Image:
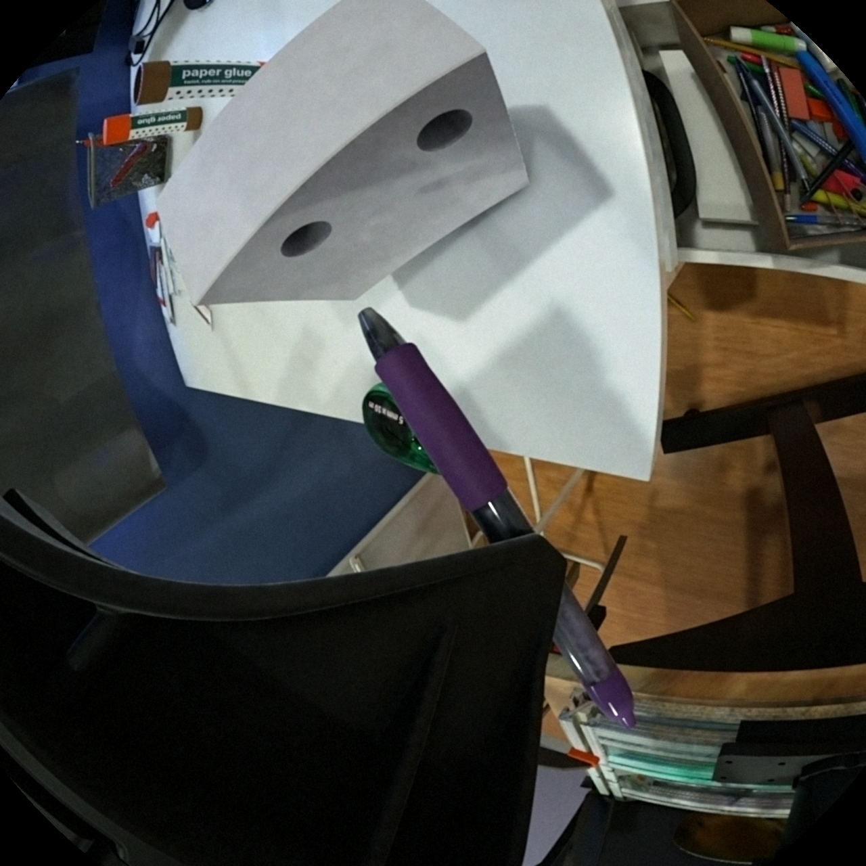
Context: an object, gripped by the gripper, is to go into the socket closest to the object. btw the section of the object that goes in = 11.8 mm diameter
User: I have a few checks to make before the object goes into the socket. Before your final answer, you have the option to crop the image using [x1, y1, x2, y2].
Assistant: [230, 130, 590, 490]
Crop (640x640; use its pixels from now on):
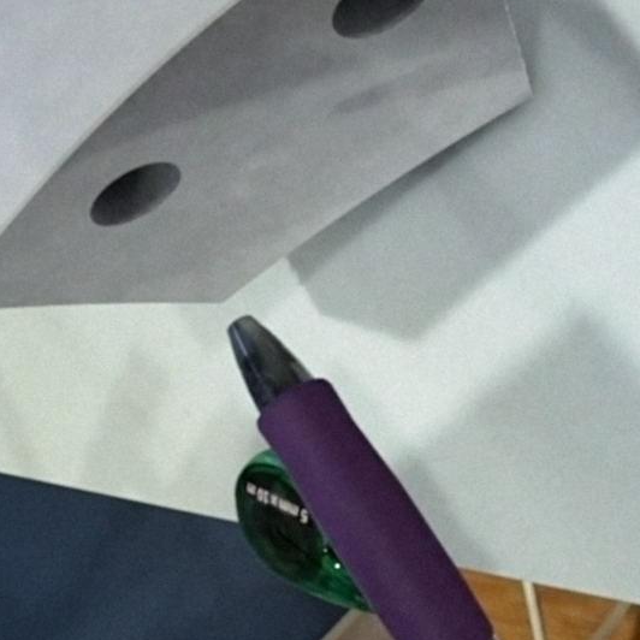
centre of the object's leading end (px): (239,324)
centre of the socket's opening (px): (136,195)
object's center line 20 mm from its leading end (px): (314,439)
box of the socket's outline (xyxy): [90, 162, 181, 226]
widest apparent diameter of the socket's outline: 101 px
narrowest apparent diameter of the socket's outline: 46 px
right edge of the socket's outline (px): (180,169)
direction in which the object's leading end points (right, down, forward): [-0.54, -0.84, 0.06]
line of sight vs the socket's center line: 61 degrees
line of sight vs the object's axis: 65 degrees
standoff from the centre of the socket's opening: 29.0 mm
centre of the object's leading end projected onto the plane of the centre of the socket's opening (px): (150,170)

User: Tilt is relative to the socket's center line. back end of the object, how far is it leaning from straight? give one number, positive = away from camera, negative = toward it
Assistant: -10°

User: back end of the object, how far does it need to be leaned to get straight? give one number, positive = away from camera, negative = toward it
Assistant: +10°

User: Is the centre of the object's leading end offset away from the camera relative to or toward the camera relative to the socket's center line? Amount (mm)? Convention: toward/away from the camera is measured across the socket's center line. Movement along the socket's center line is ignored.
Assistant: 4.6 mm toward

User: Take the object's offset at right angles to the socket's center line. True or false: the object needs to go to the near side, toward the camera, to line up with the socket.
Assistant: False

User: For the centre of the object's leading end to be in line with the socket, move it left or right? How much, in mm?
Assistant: 3.7 mm left
